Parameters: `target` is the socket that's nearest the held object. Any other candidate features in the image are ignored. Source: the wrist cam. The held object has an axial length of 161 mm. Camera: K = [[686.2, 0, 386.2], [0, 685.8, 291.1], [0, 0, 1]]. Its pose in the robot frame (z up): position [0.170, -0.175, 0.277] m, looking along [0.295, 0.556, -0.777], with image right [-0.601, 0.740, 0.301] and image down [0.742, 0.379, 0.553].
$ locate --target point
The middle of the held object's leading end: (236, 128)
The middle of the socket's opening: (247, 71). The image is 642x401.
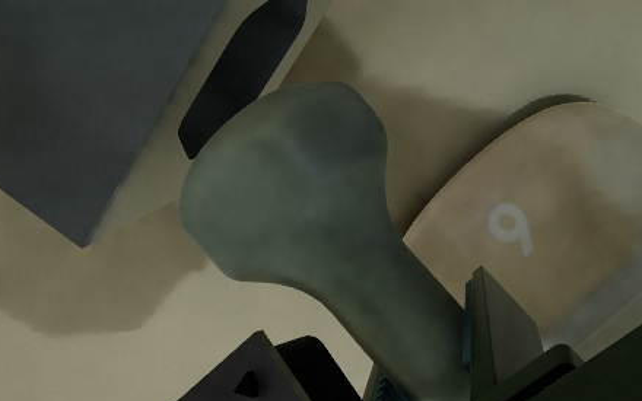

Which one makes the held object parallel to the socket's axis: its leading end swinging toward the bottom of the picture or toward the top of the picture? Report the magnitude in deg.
11° down

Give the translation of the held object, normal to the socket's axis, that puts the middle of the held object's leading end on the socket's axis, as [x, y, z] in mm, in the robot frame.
[-9.8, 9.3, -16.2]

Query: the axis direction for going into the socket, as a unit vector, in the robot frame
[0.00, -0.87, -0.50]

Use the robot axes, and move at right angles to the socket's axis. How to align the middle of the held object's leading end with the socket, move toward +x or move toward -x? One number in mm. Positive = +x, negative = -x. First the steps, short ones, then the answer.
Move toward the bottom of the picture ≈ -13.4 mm, along [0.98, -0.10, 0.18]
Move away from the viewer ≈ 16.2 mm, along [0.21, 0.49, -0.85]
x: -13.4 × 0.98 + 16.2 × 0.21 = -9.7 mm
So: -9.7

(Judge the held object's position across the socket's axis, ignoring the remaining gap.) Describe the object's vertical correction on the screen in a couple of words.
Move it up

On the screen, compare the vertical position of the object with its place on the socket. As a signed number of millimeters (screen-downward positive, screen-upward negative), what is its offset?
+13.4 mm

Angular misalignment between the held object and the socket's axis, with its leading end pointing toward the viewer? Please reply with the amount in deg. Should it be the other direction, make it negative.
-2

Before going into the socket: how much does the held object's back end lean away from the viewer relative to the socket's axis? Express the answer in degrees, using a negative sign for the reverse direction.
-2

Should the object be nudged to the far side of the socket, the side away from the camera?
Yes

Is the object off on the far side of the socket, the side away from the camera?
No
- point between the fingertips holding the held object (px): (455, 336)
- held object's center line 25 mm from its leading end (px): (302, 203)
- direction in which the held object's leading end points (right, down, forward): [-0.66, -0.75, -0.07]
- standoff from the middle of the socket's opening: 10.2 mm
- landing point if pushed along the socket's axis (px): (203, 103)
